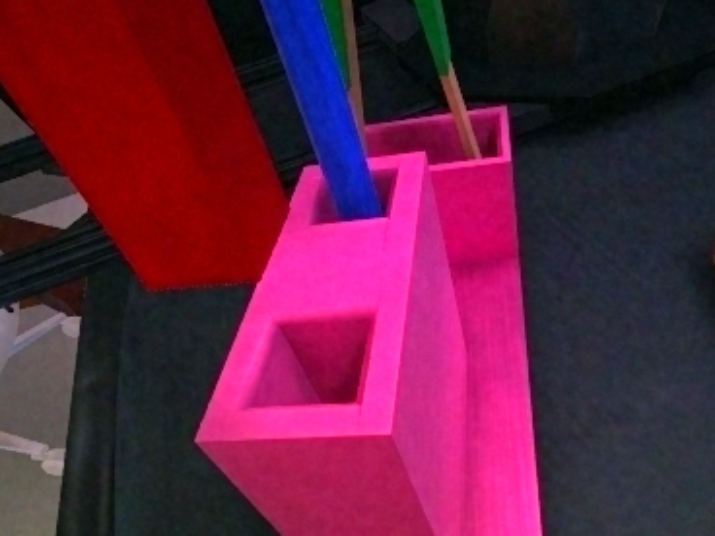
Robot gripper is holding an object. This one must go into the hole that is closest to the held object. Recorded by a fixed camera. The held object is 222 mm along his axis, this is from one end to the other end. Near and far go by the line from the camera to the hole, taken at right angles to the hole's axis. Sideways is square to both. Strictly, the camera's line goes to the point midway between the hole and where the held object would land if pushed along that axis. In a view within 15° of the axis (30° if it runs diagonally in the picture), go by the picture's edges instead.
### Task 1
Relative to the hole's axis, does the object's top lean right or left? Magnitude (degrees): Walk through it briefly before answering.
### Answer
Bottom at (223, 248)
20 mm back along its center line: (145, 102)
If it were straight, that would be at (141, 104)
The difference has a component of 4.6 px right
At about 9.92 px/mm, that's 4.6 / 9.92 = 0.5 mm
Its top leans asin(0.5 / 20) = 1° that way, so its bottom points left
Answer: Right, 1 degree

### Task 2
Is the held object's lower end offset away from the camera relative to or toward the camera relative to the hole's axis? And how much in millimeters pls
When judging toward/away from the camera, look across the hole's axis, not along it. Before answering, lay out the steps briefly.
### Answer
Bottom at (223, 248), hole at (310, 354)
Gap along the axis ≈ 32.4 mm
Pushed straight in, it lands at (306, 391)
Its miss has a component of 29.6 px toward the camera
Scale that way ≈ 4.11 px/mm
Offset = 29.6 / 4.11 = 7.2 mm
Answer: Toward, 7.2 mm

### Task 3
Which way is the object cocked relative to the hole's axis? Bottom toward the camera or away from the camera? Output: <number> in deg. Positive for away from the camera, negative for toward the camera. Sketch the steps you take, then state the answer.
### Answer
Bottom at (223, 248)
20 mm back along its center line: (145, 102)
If it were straight, that would be at (141, 104)
The difference has a component of 0.7 px away from the camera
At about 3.21 px/mm, that's 0.7 / 3.21 = 0.2 mm
Its top leans asin(0.2 / 20) = 1° that way, so its bottom points toward the camera
Answer: -1
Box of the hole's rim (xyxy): [237, 306, 376, 408]
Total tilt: 1 degree
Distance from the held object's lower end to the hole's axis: 8.1 mm
